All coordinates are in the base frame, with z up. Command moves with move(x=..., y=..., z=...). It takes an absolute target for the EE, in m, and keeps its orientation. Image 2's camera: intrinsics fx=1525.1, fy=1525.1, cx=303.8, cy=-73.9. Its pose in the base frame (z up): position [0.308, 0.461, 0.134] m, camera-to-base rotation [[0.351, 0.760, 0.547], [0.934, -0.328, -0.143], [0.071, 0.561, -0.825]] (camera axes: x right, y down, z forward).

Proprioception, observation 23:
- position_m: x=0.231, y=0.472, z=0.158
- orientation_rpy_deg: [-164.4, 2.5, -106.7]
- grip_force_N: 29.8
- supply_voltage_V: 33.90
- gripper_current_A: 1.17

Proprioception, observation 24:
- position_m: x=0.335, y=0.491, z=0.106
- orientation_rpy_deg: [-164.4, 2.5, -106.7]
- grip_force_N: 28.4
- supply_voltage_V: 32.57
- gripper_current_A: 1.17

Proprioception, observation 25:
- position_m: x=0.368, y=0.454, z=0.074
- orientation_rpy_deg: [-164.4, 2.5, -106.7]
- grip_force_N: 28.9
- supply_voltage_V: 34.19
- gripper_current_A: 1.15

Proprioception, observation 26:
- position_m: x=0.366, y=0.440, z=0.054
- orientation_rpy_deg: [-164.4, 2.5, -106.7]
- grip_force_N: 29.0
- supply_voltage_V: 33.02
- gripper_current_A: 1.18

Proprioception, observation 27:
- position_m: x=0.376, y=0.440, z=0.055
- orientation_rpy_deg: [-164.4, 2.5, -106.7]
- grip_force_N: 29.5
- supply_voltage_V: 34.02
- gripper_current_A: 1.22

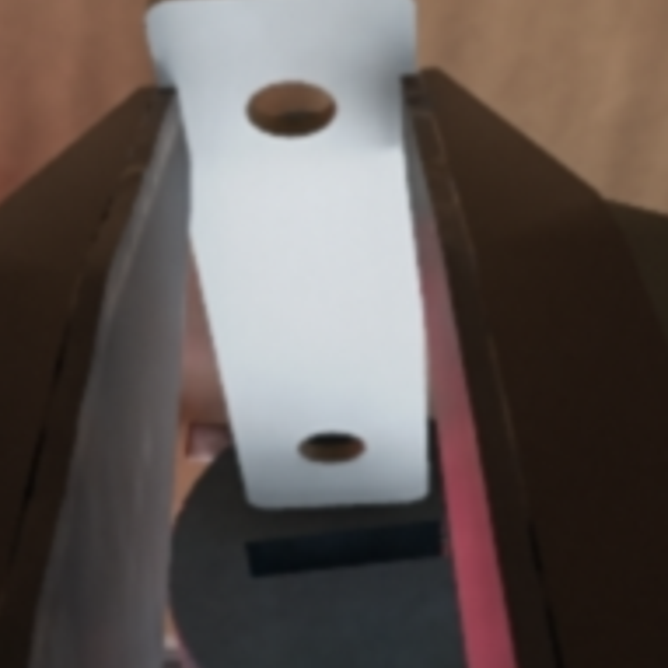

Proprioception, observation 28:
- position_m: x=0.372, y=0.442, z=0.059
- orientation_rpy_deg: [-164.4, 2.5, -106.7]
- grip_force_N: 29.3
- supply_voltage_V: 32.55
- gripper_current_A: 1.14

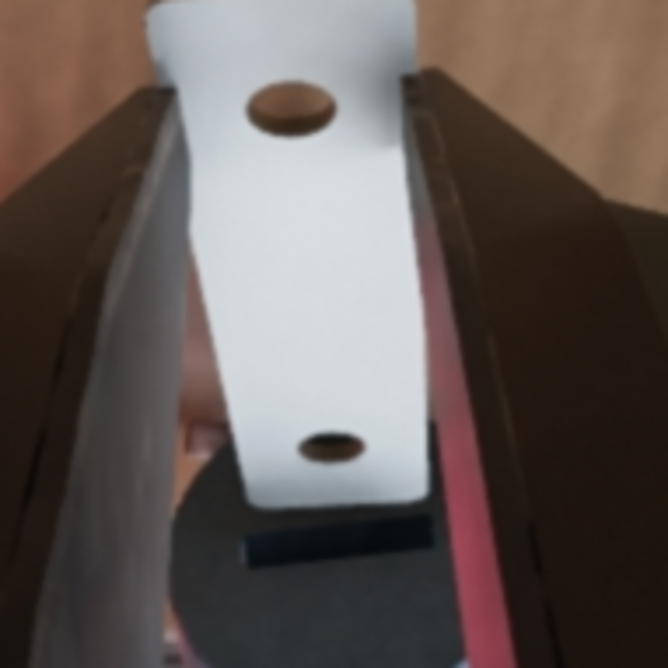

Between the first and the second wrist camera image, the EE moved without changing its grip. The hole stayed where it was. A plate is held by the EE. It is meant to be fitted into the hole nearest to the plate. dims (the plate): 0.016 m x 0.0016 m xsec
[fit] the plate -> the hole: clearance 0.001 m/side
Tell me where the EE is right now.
x=0.372, y=0.442, z=0.059
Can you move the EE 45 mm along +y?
move(x=0.372, y=0.487, z=0.059)
